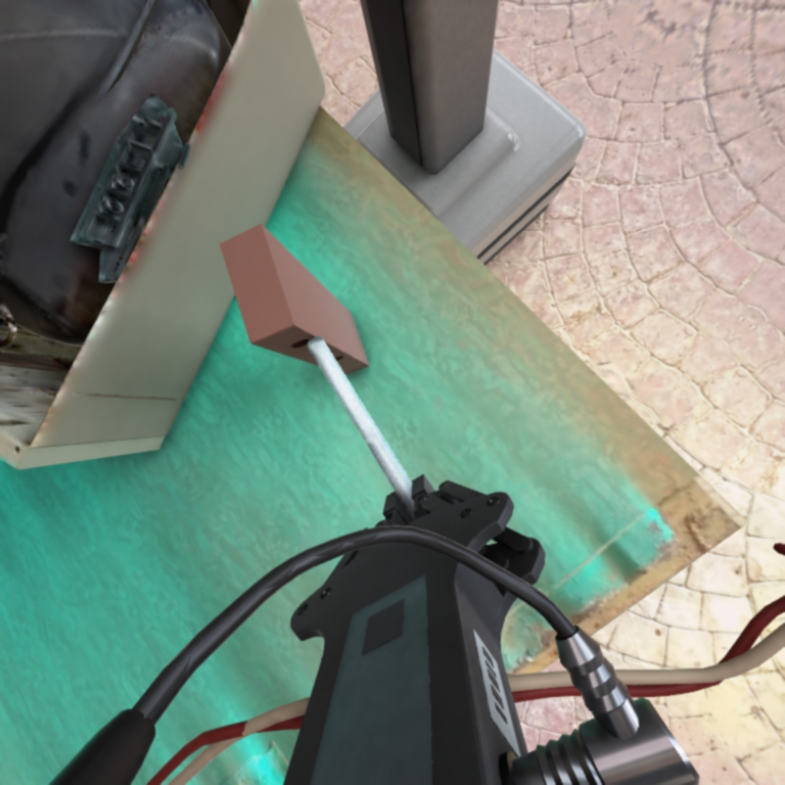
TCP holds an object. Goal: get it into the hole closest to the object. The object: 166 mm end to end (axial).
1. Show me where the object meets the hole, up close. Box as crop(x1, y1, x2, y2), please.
crop(250, 310, 360, 420)
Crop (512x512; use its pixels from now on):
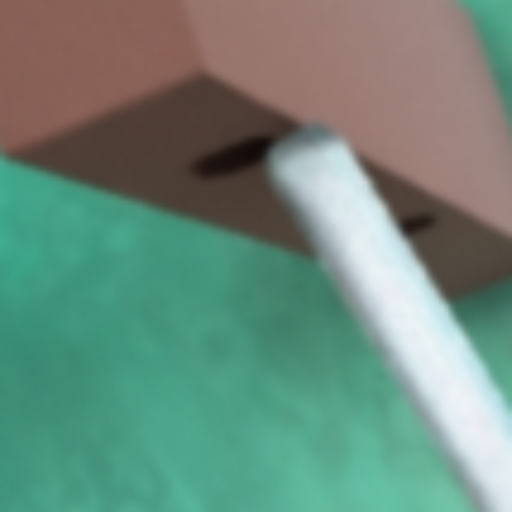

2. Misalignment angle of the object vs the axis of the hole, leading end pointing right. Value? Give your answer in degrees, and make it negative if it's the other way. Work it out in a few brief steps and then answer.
Leading end at (297, 143)
30 mm back along its center line: (423, 346)
If it were straight, that would be at (374, 369)
The difference has a component of 53.7 px right
At about 8.39 px/mm, that's 53.7 / 8.39 = 6.4 mm
Its rear end leans asin(6.4 / 30) = 12° that way, so its leading end points left
Answer: -12

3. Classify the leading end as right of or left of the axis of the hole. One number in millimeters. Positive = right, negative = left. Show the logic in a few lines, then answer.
Leading end at (297, 143), hole at (237, 157)
Gap along the axis ≈ 1.5 mm
Pushed straight in, it lands at (293, 132)
Its miss has a component of 62.1 px right
Scale that way ≈ 8.28 px/mm
Offset = 62.1 / 8.28 = 7.5 mm
Answer: 7.5

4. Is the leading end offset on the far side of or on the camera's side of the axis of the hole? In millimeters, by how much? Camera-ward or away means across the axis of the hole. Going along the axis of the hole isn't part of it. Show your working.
Leading end at (297, 143), hole at (237, 157)
Gap along the axis ≈ 1.5 mm
Pushed straight in, it lands at (293, 132)
Its miss has a component of 9.7 px towards the camera
Scale that way ≈ 2.76 px/mm
Offset = 9.7 / 2.76 = 3.5 mm
Answer: 3.5 mm to the camera's side
